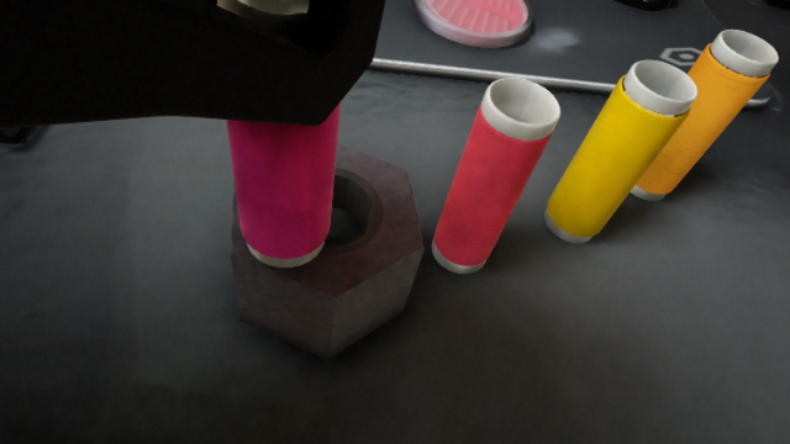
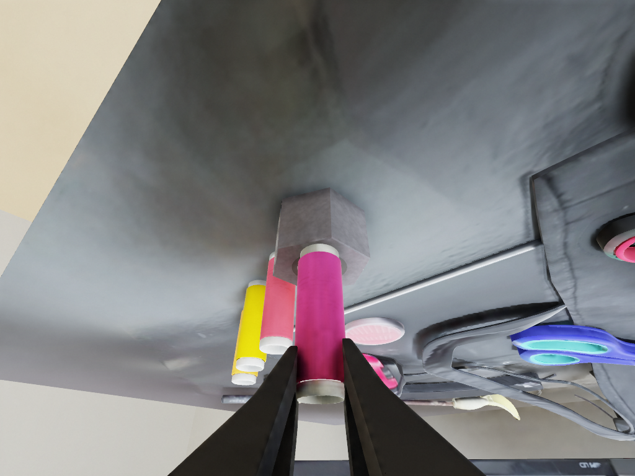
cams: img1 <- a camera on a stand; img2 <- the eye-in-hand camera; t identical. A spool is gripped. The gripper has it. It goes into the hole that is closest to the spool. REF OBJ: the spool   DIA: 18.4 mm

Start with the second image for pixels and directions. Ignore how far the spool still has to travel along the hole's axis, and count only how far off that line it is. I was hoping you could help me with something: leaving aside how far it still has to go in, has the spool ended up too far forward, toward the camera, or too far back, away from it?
forward

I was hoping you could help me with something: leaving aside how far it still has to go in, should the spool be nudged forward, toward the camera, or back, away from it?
back

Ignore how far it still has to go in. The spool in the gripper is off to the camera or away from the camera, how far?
To the camera, 13.0 mm.
